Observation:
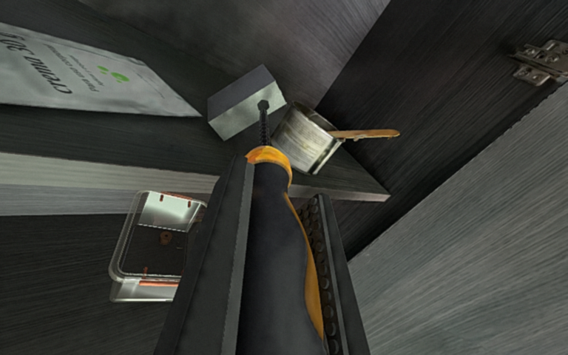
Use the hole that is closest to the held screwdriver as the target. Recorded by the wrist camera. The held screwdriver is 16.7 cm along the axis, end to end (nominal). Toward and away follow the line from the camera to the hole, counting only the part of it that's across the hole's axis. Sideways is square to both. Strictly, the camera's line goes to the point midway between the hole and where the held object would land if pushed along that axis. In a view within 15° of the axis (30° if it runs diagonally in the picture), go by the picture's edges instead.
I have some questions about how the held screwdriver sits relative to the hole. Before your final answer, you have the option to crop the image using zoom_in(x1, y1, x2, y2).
zoom_in(220, 50, 320, 150)
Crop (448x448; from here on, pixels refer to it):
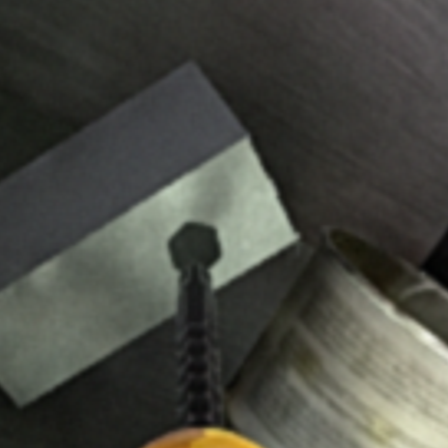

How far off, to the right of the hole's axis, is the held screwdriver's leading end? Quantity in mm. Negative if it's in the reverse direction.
-1.1

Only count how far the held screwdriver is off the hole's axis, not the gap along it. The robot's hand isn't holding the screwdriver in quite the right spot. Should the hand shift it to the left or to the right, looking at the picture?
It should shift it to the right.

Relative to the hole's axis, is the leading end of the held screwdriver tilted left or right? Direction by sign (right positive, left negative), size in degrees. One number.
9.8

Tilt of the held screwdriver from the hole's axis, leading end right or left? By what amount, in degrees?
9.8 degrees right

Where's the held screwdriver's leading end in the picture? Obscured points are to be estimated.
(194, 263)

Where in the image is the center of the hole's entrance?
(195, 249)

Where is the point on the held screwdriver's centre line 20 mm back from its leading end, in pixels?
(196, 320)

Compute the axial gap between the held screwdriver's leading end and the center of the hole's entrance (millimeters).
4.3

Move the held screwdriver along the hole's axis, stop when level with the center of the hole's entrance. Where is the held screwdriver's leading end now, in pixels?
(189, 253)
